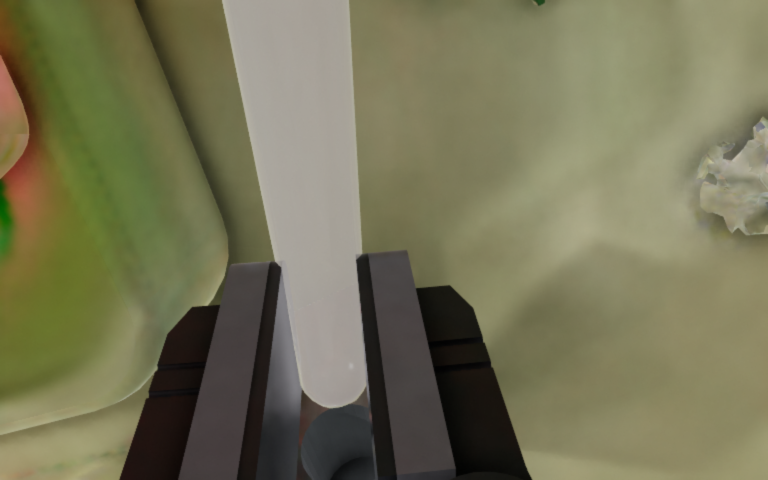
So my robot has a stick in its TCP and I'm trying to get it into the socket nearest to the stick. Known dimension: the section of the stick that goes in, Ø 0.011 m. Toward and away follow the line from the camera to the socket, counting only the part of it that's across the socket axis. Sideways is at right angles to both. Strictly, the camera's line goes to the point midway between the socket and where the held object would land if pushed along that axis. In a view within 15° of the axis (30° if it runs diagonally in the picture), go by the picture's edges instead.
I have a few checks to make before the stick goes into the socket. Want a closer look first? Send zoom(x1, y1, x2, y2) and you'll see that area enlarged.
zoom(140, 60, 560, 480)
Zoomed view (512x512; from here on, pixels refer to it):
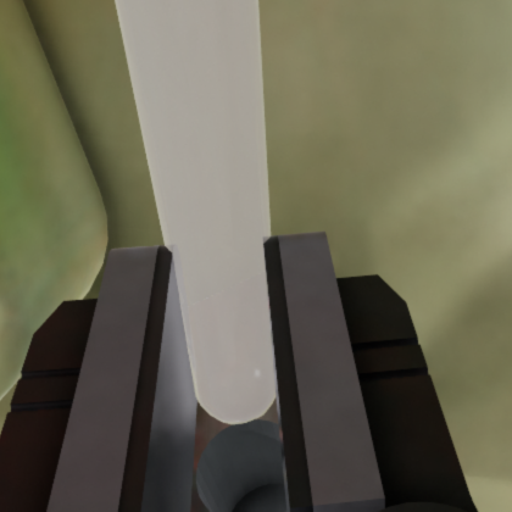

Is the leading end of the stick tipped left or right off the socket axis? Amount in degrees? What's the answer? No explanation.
10 degrees left

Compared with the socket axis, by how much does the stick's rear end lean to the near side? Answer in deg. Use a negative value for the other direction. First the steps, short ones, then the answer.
If it were straight, the stick would be seen about 30° from end-on
It's seen about 50° from end-on
Its rear end leans 50 - 30 = 20° to the far side, so its leading end points to the near side
Final answer: -20

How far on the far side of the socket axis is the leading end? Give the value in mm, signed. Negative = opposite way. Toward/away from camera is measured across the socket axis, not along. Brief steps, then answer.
Leading end at (241, 413), socket at (250, 470)
Gap along the axis ≈ 6.5 mm
Pushed straight in, it lands at (250, 438)
Its miss has a component of 30.2 px to the far side
Scale that way ≈ 7.41 px/mm
Offset = 30.2 / 7.41 = 4.1 mm
Final answer: 4.1
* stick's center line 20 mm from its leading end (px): (223, 269)
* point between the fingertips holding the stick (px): (228, 347)
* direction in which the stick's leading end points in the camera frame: [0.07, 0.89, 0.45]
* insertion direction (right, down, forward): [0.12, 0.66, 0.74]
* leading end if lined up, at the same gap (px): (241, 446)
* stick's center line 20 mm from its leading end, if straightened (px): (207, 318)
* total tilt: 22 degrees
